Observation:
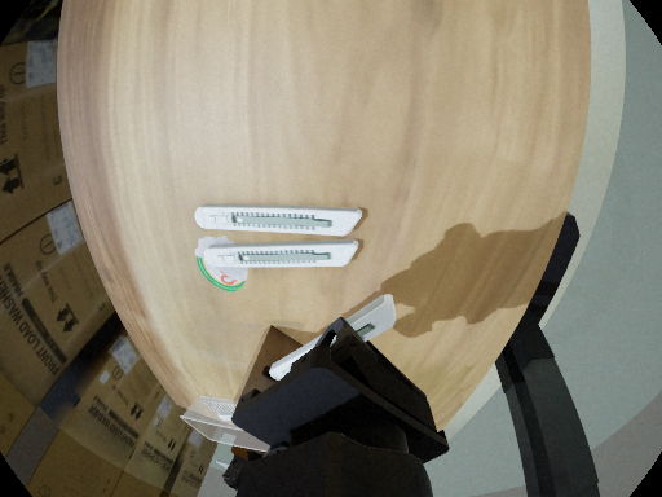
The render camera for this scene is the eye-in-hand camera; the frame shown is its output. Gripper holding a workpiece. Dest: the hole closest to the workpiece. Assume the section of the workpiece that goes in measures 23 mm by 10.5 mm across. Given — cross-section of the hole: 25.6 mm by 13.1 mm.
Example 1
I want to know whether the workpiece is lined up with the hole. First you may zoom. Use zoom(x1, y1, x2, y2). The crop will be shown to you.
zoom(200, 320, 330, 450)
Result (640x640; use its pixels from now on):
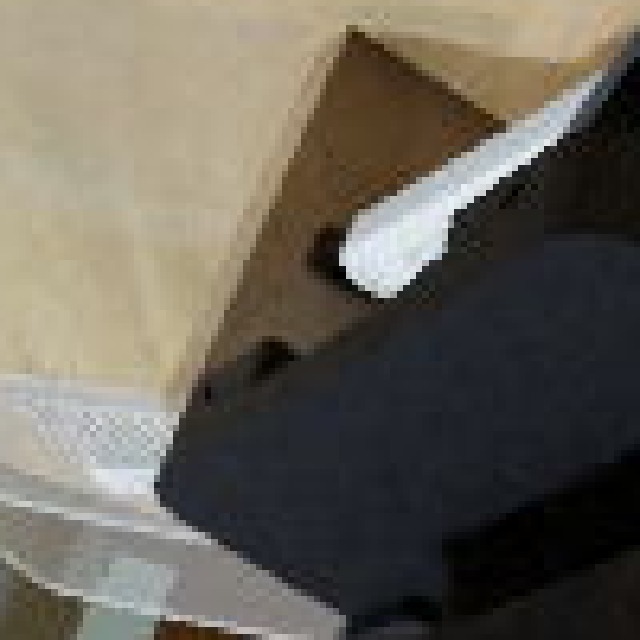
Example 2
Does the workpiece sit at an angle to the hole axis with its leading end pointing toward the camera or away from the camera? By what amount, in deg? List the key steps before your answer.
Leading end at (371, 269)
20 mm back along its center line: (424, 243)
If it were straight, that would be at (421, 239)
The difference has a component of 0.3 px away from the camera
At about 3.89 px/mm, that's 0.3 / 3.89 = 0.1 mm
Its rear end leans asin(0.1 / 20) = 0° that way
So: 0°
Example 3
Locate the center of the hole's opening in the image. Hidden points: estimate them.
(364, 272)
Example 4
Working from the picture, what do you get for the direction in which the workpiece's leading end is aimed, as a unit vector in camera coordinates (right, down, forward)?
[-0.66, 0.58, 0.47]
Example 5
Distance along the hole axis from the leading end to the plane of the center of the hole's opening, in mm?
6.1 mm
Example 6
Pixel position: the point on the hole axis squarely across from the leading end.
(378, 264)
